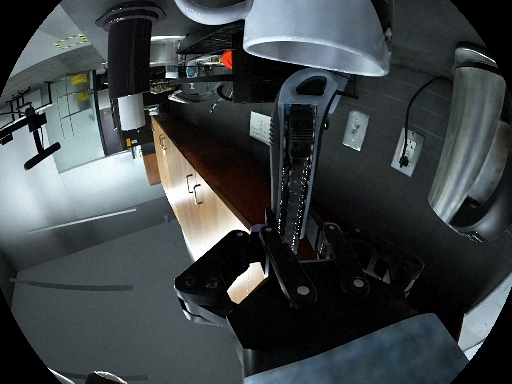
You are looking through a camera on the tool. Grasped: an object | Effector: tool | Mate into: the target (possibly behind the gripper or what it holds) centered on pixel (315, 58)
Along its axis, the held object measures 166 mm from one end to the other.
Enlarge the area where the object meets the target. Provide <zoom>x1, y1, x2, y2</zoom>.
<zoom>210, 0, 480, 270</zoom>
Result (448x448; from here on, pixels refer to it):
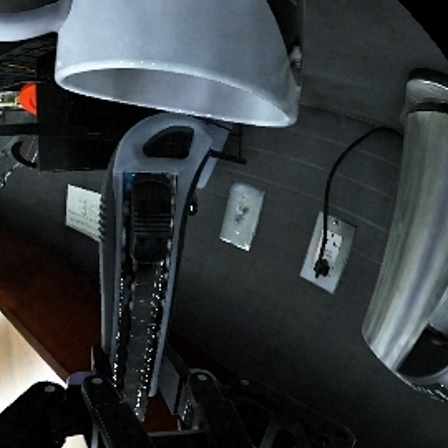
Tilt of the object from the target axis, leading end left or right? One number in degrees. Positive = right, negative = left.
-5
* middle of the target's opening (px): x=175, y=96
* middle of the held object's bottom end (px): x=173, y=113
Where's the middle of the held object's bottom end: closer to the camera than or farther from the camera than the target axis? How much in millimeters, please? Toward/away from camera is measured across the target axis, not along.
Hard to tell from this view: somewhere between 1.0 mm closer and 16.0 mm farther. I'd look again from closer, or from another side.
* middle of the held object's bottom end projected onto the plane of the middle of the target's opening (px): x=174, y=101
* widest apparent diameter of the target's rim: 225 px
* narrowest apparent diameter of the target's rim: 37 px
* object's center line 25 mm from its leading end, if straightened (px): x=165, y=171
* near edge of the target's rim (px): x=178, y=72
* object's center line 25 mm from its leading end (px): x=171, y=172
